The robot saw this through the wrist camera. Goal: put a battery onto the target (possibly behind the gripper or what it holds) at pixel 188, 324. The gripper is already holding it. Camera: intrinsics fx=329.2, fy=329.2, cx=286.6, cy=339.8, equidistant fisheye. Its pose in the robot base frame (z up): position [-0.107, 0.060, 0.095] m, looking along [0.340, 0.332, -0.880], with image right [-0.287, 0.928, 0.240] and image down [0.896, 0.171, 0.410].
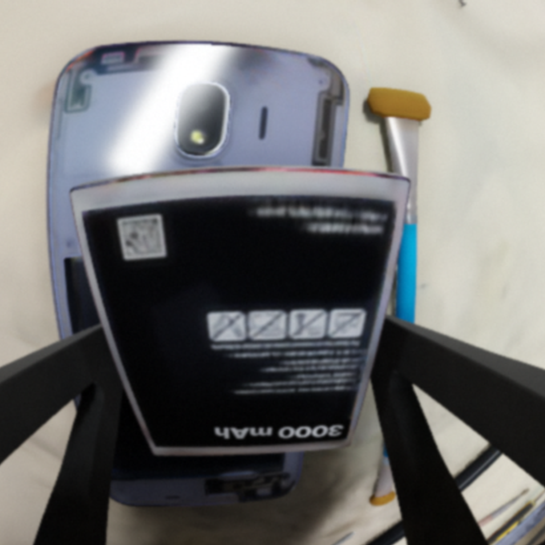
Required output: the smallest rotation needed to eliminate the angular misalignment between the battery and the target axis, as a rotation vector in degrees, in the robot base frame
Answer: [-4, -14, 0]
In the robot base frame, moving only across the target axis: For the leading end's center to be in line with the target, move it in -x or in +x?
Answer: +x
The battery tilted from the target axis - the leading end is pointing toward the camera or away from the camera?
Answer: toward
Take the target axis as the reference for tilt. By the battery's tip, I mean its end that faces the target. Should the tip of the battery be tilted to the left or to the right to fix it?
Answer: The tip should be tilted to the left.
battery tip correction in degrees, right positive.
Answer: -8
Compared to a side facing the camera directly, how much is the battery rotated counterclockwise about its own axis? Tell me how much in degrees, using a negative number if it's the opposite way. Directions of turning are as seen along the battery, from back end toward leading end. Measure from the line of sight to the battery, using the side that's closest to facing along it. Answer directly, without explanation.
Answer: +3
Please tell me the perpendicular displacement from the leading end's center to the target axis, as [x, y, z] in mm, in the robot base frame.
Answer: [4.1, -12.9, 0.0]
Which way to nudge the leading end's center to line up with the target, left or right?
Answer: left
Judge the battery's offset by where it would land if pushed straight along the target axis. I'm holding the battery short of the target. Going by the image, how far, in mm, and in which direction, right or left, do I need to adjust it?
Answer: 13.5 mm, left
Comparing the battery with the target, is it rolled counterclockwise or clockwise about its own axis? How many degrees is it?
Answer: counterclockwise, 6°
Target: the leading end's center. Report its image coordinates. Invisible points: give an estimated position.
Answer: (243, 342)
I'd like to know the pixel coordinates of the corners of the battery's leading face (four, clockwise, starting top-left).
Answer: (79, 183), (401, 173), (347, 434), (155, 443)
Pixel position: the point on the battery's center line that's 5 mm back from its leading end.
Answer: (243, 355)
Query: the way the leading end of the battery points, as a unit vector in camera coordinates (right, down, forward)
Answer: [-0.10, -0.60, 0.79]
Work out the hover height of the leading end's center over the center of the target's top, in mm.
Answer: 14.8 mm
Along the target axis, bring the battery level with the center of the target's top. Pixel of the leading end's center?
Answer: (237, 319)
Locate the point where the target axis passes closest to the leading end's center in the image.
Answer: (186, 348)
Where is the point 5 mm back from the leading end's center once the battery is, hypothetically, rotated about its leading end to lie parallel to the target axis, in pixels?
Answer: (246, 351)
